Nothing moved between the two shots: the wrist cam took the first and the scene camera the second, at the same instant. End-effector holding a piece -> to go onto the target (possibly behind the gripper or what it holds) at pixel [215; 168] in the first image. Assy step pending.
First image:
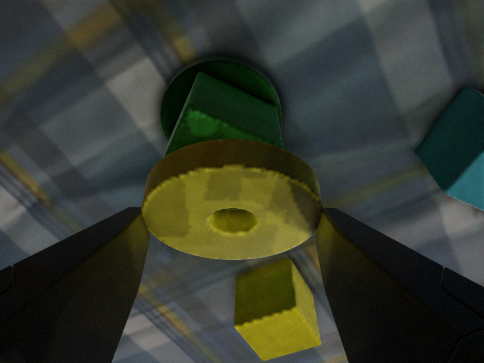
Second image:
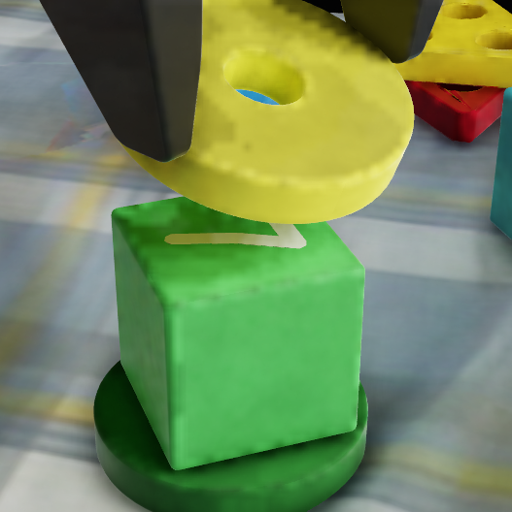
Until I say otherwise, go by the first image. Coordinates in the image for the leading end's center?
(232, 195)

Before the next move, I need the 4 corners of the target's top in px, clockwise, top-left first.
(186, 103), (285, 148), (239, 221), (150, 187)

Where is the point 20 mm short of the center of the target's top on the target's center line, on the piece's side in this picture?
(209, 209)

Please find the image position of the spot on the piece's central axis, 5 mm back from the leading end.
(232, 212)

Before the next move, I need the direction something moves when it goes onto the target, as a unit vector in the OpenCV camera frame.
[0.02, -0.55, 0.83]

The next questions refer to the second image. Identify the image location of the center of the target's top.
(232, 234)

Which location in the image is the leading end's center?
(250, 118)

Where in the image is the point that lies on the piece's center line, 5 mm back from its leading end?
(259, 91)

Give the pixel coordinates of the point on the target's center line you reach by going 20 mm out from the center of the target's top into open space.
(231, 110)

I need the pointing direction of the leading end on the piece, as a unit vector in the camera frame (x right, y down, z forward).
[-0.22, 0.66, 0.72]

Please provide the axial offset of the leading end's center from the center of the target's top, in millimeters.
16.3 mm

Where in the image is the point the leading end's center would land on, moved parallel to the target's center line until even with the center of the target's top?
(250, 216)

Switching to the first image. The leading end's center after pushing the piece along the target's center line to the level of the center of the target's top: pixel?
(234, 163)

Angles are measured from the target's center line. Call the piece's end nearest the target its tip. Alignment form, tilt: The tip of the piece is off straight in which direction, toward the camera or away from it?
The tip is off straight by 20° toward the camera.

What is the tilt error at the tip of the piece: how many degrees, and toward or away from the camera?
20° toward the camera

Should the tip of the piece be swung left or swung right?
It should be swung right.

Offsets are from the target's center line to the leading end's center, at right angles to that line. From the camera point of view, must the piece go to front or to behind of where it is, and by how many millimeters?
To behind, 2.4 mm

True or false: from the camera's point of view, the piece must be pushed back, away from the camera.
True

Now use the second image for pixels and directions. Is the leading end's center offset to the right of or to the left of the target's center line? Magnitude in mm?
Right, 2.7 mm

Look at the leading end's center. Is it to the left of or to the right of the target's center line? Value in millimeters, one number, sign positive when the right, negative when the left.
2.7

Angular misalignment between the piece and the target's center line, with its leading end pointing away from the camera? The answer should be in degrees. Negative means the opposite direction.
14
